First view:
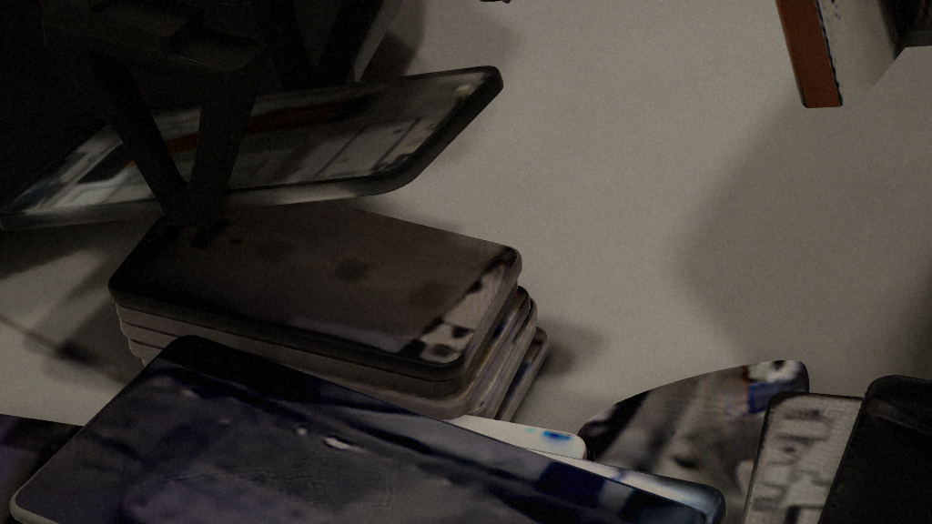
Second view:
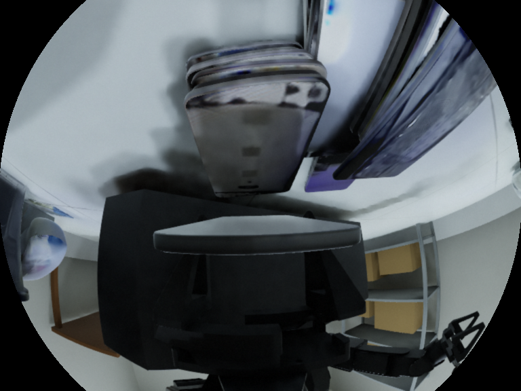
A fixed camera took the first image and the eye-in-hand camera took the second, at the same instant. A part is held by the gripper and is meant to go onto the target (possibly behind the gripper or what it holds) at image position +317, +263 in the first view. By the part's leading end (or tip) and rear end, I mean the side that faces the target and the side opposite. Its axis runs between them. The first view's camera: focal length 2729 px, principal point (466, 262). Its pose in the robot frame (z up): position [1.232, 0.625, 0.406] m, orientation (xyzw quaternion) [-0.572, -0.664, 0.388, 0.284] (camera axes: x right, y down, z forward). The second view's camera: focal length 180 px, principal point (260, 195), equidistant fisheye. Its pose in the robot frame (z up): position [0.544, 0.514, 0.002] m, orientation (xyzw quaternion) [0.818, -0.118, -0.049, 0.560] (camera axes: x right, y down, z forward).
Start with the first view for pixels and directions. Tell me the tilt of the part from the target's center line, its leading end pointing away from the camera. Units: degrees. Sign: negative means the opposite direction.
-10
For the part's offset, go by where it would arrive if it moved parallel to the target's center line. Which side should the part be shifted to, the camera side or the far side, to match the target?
The camera side, 10 mm.
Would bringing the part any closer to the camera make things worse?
No
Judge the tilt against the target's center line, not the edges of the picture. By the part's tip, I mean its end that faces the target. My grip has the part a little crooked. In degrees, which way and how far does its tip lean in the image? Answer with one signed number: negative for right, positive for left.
-14°
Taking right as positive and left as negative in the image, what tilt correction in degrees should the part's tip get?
-14°
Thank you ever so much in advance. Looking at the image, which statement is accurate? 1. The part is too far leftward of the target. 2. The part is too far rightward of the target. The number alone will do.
1
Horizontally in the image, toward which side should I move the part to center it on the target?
The right.
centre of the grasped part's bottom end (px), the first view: (247, 157)
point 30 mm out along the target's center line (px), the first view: (308, 184)
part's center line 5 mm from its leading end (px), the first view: (241, 144)
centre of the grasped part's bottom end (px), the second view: (255, 219)
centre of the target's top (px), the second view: (251, 162)
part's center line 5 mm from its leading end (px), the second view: (255, 226)
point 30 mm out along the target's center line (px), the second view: (252, 202)
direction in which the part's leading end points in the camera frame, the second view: [-0.03, -1.00, 0.08]
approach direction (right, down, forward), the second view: [-0.05, -0.93, 0.37]
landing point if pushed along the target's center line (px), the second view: (253, 175)
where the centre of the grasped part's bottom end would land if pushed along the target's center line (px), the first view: (259, 253)
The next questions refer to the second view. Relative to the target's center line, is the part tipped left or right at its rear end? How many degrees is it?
left, 1 deg
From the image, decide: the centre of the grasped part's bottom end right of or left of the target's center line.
right
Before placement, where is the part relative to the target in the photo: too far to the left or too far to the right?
It's too far to the right.
